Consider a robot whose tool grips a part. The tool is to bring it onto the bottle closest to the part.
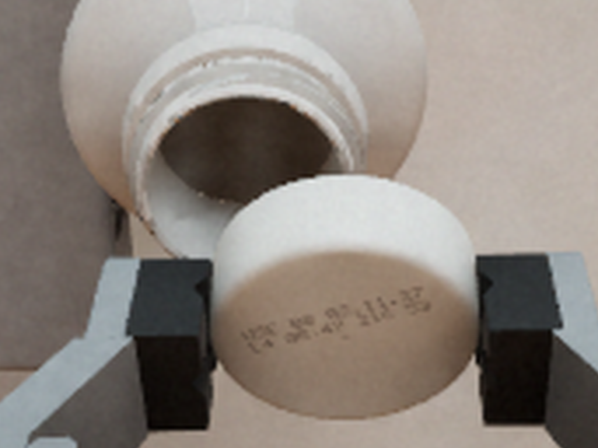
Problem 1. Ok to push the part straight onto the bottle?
No. Tilt the part's back end 5° to the right and 15° nearer to the camera, pivoting on its leading end. Shift the part 14.0 mm to the left and 9.5 mm nearer to the camera. Then push it straight on.
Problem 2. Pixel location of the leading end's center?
(344, 271)
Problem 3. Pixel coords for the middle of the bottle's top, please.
(245, 189)
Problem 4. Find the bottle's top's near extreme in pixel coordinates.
(237, 87)
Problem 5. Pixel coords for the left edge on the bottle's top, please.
(134, 197)
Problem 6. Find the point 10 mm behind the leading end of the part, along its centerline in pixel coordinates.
(344, 323)
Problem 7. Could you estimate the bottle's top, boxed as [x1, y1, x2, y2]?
[135, 88, 355, 283]
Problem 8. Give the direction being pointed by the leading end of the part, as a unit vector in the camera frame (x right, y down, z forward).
[-0.01, -0.59, 0.81]
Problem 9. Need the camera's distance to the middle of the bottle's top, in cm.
18.3 cm
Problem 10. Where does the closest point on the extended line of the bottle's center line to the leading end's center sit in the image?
(245, 221)
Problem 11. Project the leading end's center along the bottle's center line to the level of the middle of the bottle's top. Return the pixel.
(340, 237)
